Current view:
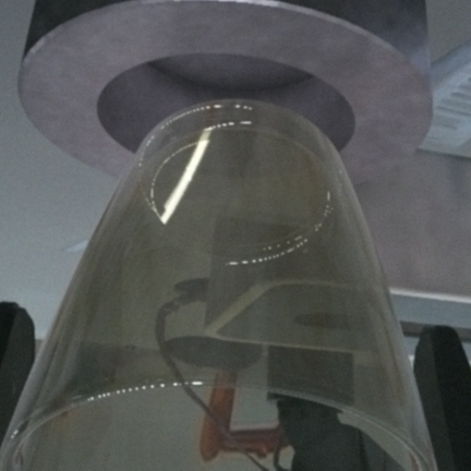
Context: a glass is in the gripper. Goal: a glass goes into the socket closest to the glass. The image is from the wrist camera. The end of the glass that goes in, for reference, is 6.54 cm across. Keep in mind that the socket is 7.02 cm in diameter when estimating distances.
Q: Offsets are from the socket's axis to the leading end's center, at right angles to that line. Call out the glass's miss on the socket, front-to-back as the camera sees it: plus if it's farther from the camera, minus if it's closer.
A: -4.4 mm
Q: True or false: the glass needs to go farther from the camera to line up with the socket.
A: True
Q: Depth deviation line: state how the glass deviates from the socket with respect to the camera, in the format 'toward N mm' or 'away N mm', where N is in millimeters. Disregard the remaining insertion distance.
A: toward 4.4 mm
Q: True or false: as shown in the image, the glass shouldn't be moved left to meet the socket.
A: False
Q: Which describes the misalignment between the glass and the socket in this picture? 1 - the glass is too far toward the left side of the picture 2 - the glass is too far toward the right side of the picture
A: 2
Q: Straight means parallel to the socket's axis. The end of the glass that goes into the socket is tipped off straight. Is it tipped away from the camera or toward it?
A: away
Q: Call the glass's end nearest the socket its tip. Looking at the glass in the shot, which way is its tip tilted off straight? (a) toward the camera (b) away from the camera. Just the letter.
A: b
